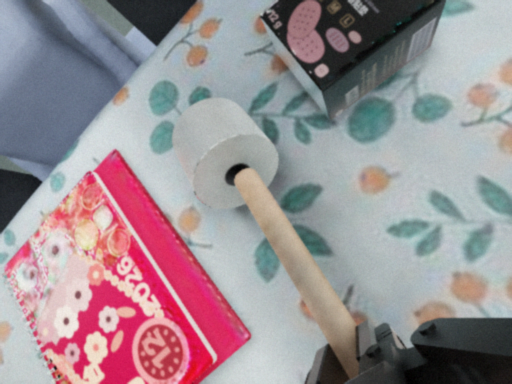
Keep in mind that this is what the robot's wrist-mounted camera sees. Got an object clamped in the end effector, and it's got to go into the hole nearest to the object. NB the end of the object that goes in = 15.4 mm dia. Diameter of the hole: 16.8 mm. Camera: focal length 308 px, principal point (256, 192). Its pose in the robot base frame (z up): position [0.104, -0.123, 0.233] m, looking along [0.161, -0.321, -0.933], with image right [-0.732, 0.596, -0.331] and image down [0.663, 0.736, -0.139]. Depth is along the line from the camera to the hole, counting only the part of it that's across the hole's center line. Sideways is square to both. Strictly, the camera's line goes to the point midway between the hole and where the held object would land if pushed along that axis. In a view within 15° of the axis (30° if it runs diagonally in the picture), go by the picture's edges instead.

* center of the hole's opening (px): (237, 174)
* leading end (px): (242, 173)
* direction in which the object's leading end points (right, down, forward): [-0.47, -0.74, 0.48]
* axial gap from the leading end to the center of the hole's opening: 7.9 mm
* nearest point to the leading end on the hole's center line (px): (242, 182)
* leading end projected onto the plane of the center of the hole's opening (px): (237, 166)
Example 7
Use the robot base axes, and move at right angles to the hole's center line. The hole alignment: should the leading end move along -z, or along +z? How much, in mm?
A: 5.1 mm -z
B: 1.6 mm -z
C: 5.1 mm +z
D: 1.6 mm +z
A
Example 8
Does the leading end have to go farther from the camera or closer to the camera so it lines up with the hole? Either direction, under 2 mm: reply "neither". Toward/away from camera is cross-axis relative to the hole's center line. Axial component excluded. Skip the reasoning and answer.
farther
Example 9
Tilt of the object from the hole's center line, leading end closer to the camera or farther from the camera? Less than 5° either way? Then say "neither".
closer
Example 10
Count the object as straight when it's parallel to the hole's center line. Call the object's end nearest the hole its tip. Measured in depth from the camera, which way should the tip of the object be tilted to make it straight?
Away from the camera
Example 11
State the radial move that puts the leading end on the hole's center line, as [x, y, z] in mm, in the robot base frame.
[4.5, 2.1, -5.1]
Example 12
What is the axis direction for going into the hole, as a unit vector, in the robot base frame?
[0.00, -0.92, -0.38]
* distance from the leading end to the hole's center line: 7.1 mm
